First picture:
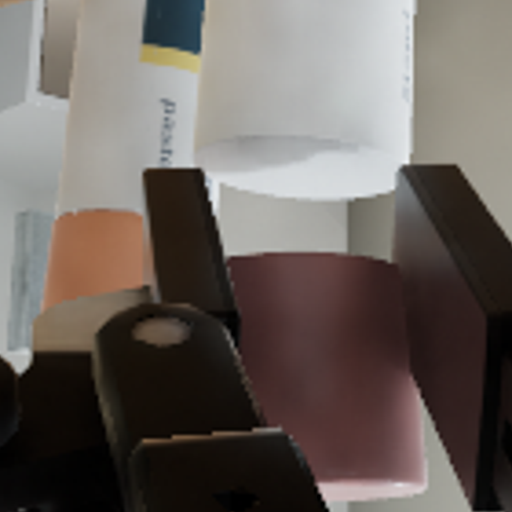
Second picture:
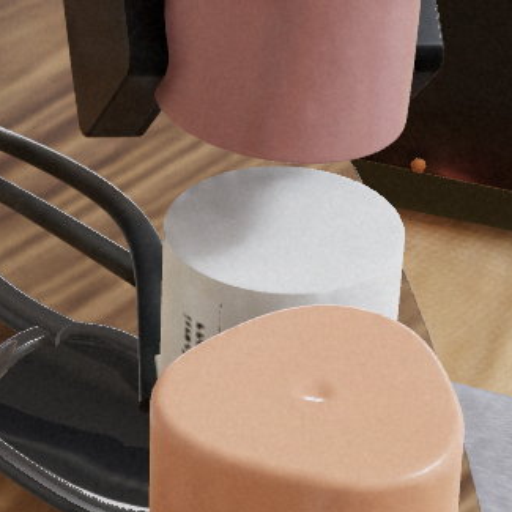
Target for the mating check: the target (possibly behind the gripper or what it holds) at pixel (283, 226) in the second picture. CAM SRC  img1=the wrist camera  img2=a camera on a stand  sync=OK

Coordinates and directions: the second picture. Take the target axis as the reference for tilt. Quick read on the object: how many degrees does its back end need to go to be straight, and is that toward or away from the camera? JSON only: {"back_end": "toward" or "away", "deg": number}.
{"back_end": "toward", "deg": 2}
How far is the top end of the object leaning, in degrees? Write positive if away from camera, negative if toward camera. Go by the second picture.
+2°
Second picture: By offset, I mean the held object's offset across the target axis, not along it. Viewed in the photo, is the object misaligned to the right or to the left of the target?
Left
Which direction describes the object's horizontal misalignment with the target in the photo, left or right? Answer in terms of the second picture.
Left
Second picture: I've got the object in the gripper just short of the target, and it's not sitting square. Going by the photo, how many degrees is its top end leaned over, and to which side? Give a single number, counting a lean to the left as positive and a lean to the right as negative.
-5°
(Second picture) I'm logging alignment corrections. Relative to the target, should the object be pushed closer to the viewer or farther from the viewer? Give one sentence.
It should be pushed closer to the viewer.
